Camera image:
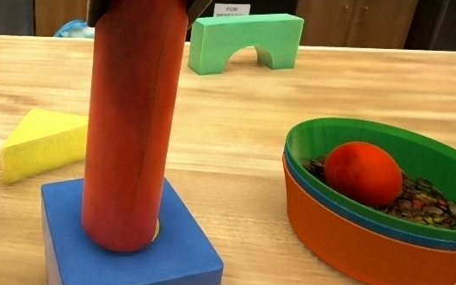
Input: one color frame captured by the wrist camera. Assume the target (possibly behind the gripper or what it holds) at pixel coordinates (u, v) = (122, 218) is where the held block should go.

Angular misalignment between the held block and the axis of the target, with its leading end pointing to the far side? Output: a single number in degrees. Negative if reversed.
1
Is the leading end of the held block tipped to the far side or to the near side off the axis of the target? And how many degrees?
Far side, 1°
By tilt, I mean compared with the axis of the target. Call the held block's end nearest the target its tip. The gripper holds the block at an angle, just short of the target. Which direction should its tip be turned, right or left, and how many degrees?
Right, 3 degrees
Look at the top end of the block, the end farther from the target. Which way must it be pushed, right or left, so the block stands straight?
Left
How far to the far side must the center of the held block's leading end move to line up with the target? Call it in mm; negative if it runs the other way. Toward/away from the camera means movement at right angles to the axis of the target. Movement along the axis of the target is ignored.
6
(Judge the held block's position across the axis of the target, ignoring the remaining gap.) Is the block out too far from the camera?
No
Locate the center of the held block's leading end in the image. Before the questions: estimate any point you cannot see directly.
(118, 222)
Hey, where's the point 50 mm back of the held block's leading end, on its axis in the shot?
(127, 139)
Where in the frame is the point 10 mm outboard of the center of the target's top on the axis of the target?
(122, 203)
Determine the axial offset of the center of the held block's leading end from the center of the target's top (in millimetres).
3 mm
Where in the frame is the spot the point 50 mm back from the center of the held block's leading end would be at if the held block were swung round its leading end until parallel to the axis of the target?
(121, 137)
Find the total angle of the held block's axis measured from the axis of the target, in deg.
4°
